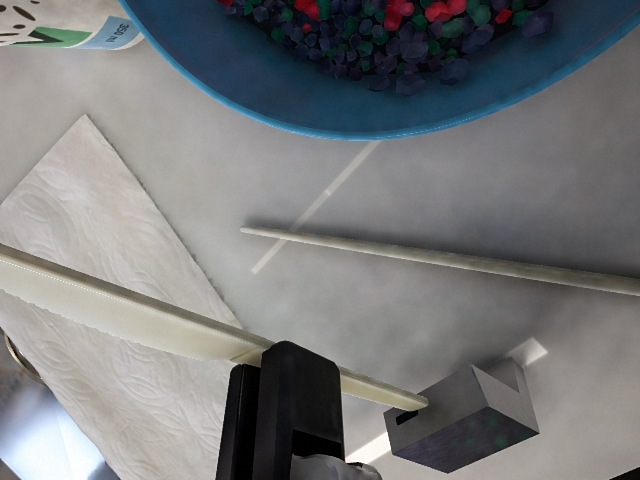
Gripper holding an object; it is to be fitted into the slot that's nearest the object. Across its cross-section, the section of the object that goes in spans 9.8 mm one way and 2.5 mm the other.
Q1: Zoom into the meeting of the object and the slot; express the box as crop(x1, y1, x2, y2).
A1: crop(330, 330, 460, 460)
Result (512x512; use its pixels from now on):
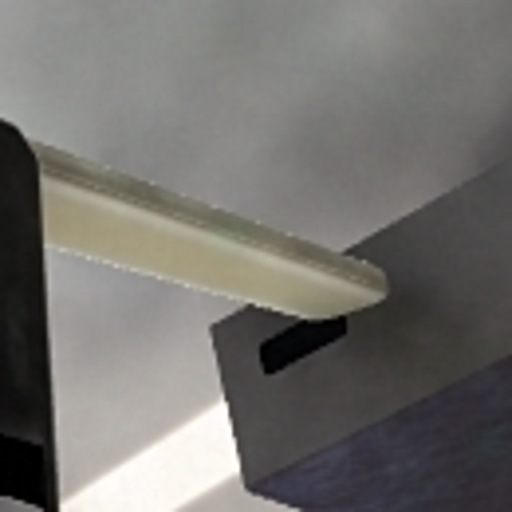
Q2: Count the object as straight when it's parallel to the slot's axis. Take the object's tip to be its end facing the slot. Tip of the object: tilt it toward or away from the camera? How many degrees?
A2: Toward, 7°
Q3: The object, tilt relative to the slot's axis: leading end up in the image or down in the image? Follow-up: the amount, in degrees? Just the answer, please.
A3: Up, 4°
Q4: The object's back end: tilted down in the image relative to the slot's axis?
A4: Yes
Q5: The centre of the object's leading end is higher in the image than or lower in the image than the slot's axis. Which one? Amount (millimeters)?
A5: Higher, 5 mm
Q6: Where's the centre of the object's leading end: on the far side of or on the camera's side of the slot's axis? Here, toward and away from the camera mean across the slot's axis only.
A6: Camera's side
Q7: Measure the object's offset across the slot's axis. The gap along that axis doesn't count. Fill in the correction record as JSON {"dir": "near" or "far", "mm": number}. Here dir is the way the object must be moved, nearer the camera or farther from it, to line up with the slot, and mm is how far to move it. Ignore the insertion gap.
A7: {"dir": "far", "mm": 5}
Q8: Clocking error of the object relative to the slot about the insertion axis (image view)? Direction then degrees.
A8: CW 6 deg
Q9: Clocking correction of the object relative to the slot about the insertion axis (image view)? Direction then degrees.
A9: CCW 6 deg
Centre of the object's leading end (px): [356, 297]
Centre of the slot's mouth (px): [302, 339]
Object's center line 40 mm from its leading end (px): [90, 211]
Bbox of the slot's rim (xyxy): [258, 303, 347, 374]
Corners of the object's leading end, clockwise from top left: [315, 298], [391, 270], [398, 297], [321, 324]
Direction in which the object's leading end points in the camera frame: [0.68, 0.42, 0.60]
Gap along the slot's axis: 1 mm
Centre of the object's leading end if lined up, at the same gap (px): [297, 337]
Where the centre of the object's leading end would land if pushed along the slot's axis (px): [360, 299]
